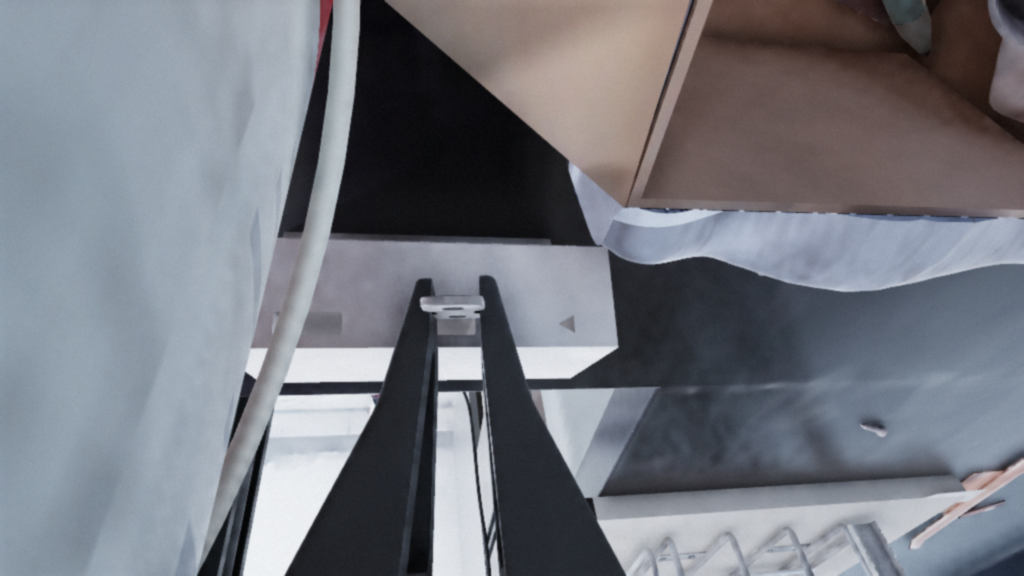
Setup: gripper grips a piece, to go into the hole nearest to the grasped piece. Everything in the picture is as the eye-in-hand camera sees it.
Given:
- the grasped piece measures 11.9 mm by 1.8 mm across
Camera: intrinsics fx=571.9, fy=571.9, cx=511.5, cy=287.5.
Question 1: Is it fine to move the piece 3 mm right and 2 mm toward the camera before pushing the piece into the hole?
Not yet. That move goes the wrong way. Swing the piece's back end 3° right and 14° away from the camera, pivoting on its leading end. Shift the piece 3 mm left and 2 mm toward the camera. Then guide it straight in.
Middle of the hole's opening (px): [443, 323]
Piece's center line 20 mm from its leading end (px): [455, 308]
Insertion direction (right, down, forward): [-0.18, 0.32, 0.93]
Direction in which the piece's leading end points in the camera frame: [-0.06, 0.11, 0.99]

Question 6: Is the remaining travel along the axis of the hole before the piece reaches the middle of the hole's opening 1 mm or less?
No
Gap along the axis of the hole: 5 mm
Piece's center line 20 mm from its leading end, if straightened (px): [467, 288]
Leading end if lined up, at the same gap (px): [445, 318]
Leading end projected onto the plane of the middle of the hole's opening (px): [456, 320]
